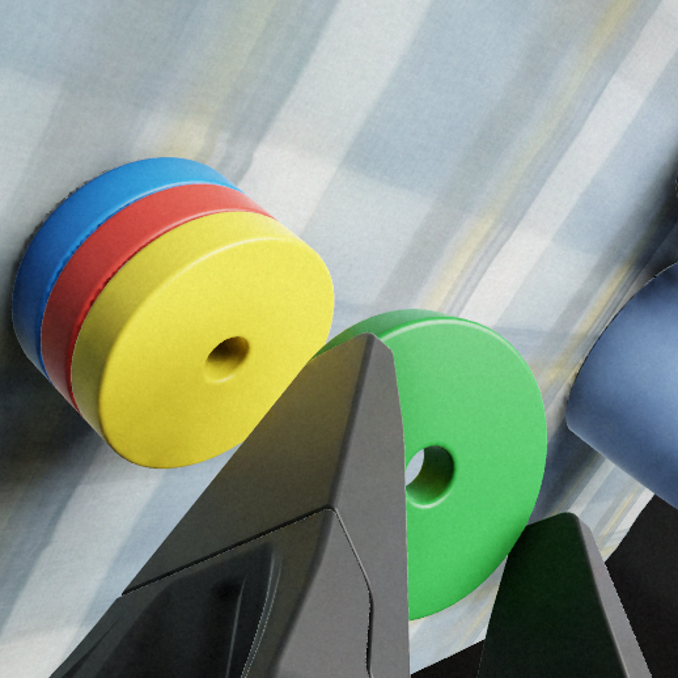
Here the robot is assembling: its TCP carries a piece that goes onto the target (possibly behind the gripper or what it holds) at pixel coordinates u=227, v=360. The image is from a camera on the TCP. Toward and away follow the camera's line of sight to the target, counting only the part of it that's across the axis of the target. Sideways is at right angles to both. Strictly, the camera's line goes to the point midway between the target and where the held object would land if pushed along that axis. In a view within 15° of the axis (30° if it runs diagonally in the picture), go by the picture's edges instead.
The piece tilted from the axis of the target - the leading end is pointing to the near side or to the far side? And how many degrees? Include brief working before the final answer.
If it were straight, the piece would be seen about 65° from end-on
It's seen about 38° from end-on
Its rear end leans 65 - 38 = 27° to the near side, so its leading end points to the far side
Final answer: 27° to the far side

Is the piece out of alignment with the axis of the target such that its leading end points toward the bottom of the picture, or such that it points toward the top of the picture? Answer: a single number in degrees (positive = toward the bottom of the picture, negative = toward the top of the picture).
9
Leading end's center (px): (398, 459)
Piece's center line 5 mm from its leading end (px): (418, 469)
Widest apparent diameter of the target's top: 284 px
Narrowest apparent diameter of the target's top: 173 px
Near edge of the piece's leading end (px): (292, 377)
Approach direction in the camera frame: [-0.70, -0.60, 0.38]
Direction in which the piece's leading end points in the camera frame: [-0.61, -0.26, 0.75]
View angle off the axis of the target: 54°
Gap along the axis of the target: 32.8 mm
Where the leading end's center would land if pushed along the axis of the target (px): (255, 330)
